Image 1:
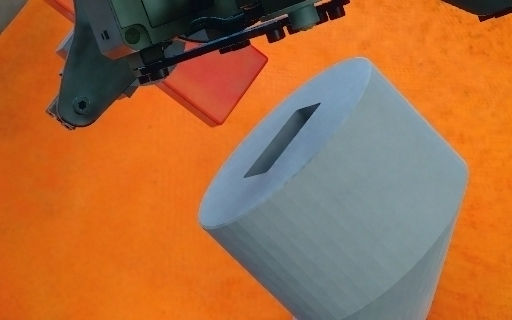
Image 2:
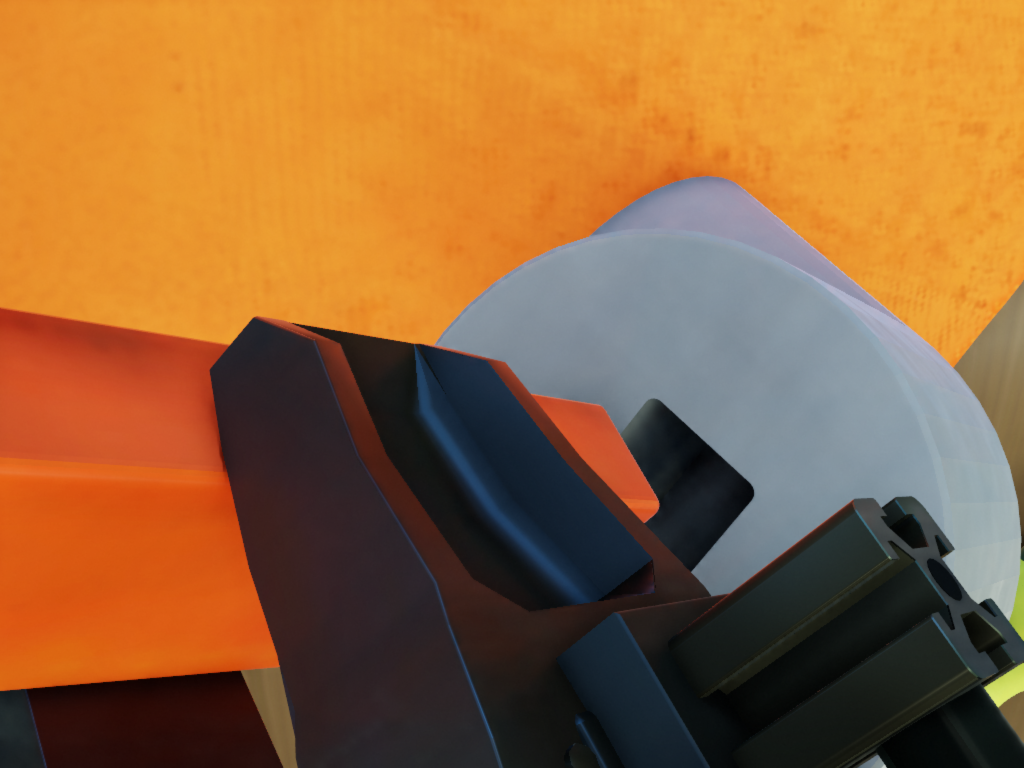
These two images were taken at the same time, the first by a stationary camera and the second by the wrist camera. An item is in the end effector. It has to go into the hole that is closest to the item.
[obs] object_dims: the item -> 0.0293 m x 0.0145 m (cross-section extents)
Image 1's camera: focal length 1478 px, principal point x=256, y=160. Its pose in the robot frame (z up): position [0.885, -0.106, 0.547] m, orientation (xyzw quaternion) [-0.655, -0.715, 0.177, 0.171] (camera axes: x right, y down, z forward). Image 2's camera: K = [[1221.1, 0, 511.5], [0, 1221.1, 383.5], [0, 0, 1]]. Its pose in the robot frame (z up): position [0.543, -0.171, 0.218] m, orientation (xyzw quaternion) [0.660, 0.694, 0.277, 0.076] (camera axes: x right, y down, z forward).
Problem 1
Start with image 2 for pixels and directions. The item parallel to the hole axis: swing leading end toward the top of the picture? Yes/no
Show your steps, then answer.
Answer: Leading end at x=548, y=529
50 mm back along its center line: x=179, y=518
If it were straight, that would be at x=246, y=544
The difference has a component of 30.7 px toward the top of the picture
At about 12.34 px/mm, that's 30.7 / 12.34 = 2.5 mm
Its tail end leans asin(2.5 / 50) = 3° that way, so its leading end points toward the bottom of the picture
Answer: Yes
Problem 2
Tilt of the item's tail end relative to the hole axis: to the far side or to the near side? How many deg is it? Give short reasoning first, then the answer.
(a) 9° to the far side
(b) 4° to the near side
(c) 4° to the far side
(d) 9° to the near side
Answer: Leading end at x=548, y=529
50 mm back along its center line: x=179, y=518
If it were straight, that would be at x=246, y=544
The difference has a component of 72.6 px to the far side
At about 9.08 px/mm, that's 72.6 / 9.08 = 8.0 mm
Its tail end leans asin(8.0 / 50) = 9° that way, so its leading end points to the near side
Answer: a
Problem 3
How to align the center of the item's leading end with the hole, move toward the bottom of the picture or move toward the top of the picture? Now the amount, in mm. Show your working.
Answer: Leading end at x=548, y=529, hole at x=623, y=539
Gap along the axis ≈ 21.4 mm
Pushed straight in, it lands at x=628, y=525
Its miss has a component of 13.7 px toward the top of the picture
Scale that way ≈ 7.77 px/mm
Offset = 13.7 / 7.77 = 1.8 mm
Answer: 1.8 mm down
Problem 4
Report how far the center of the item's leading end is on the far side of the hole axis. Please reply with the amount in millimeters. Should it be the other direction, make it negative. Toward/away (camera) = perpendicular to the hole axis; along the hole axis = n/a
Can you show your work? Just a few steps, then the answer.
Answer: Image 2: leading end at x=548, y=529, hole at x=623, y=539
Image 1: leading end at x=241, y=94, hole at x=281, y=140
Let g be the gap along the axis, d the offset away from image 2's camera, and s the offset downward in image 2
s ≈ -1.8 mm
In image 2 it looks 8.5 mm out along the axis: 0.43 g + 0.9 d + 0.01 s = 8.5
In image 1 it looks 21.0 mm out along the axis: 0.96 g + 0.08 d - 0.25 s = 21.0
Solving: g = 21.5 mm, d = -0.8 mm
Answer: -0.8
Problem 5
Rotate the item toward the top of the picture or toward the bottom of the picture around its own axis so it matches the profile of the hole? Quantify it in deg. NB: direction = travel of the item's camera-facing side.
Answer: 13° up
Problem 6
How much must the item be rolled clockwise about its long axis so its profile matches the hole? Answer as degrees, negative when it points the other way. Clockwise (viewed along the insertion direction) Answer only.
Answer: -13
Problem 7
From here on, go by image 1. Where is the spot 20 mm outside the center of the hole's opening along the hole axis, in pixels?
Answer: x=242, y=100
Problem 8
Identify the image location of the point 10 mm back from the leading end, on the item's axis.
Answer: x=218, y=76
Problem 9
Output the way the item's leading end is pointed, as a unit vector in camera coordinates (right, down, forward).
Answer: [0.79, 0.60, 0.16]
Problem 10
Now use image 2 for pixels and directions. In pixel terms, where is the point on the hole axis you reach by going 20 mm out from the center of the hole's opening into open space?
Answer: x=549, y=545
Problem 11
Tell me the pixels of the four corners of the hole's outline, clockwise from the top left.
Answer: x=652, y=393, x=759, y=491, x=595, y=685, x=502, y=583
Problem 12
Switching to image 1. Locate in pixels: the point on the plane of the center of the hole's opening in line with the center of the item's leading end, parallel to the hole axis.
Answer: x=283, y=137
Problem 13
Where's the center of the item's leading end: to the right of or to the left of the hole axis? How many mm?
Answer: 1.3 mm right
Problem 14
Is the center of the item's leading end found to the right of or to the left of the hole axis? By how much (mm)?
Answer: 1.3 mm right
